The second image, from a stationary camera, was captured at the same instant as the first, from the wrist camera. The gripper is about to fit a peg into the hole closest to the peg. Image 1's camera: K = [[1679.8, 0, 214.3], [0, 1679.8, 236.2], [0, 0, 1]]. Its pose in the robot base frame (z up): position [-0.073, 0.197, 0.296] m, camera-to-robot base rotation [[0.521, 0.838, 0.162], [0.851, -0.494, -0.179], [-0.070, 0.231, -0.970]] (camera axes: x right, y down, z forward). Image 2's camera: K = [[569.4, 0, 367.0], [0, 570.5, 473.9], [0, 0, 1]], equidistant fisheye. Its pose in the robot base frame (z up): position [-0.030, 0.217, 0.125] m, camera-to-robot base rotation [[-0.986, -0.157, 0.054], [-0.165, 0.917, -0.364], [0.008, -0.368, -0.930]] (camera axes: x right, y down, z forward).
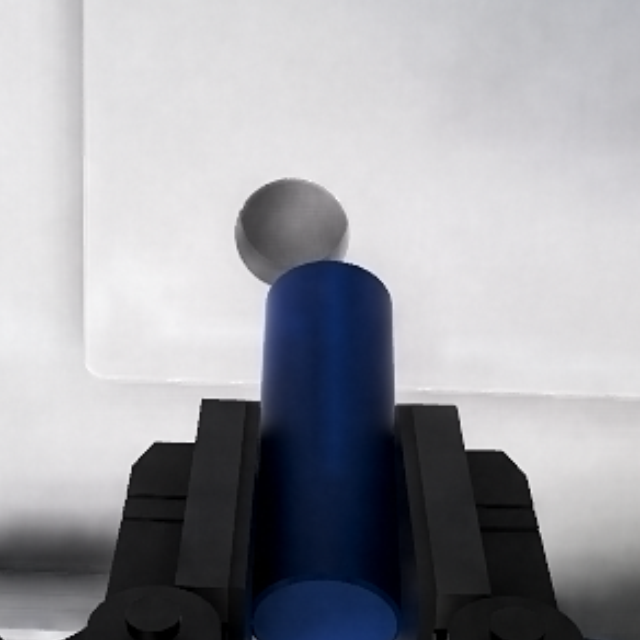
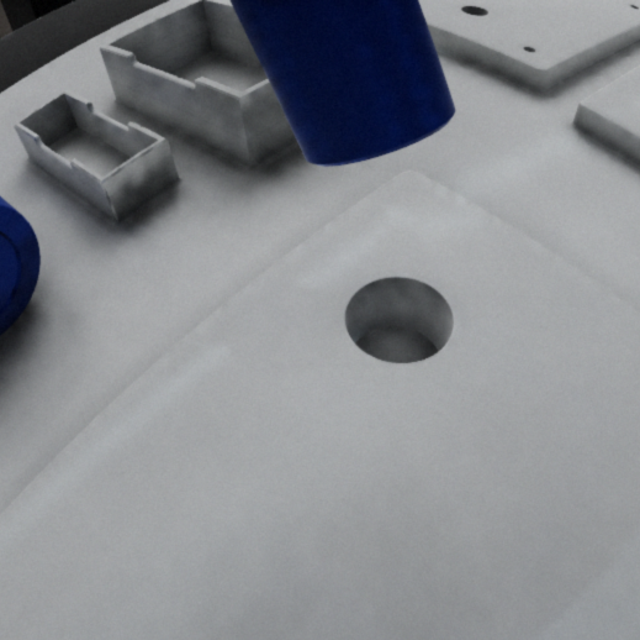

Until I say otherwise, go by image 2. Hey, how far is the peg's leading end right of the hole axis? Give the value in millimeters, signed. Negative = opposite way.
-3.7
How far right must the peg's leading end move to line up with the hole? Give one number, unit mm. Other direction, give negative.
+3.7
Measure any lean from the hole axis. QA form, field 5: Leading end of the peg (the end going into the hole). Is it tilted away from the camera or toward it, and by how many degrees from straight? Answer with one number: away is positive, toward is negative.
-17°
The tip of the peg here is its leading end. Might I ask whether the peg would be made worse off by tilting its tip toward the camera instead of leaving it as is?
Yes
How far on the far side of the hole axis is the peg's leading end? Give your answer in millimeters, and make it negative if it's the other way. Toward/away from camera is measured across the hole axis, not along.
-4.1
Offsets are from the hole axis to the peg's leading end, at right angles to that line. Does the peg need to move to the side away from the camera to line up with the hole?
Yes
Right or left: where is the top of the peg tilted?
left
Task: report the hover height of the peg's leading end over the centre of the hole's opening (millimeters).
36.9 mm
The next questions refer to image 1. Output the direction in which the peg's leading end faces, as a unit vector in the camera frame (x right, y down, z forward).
[0.06, -0.65, 0.76]
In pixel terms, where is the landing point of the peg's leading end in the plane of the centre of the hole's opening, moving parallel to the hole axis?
[329, 237]
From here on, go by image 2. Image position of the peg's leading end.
[380, 134]
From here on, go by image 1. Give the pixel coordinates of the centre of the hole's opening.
[292, 234]
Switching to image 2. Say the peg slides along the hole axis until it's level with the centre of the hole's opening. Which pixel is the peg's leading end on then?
[374, 337]
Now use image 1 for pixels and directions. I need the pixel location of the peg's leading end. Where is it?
[328, 305]
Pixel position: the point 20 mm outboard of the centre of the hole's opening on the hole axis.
[288, 268]
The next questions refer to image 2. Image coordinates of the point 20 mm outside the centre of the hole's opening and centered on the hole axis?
[407, 224]
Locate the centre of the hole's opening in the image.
[399, 317]
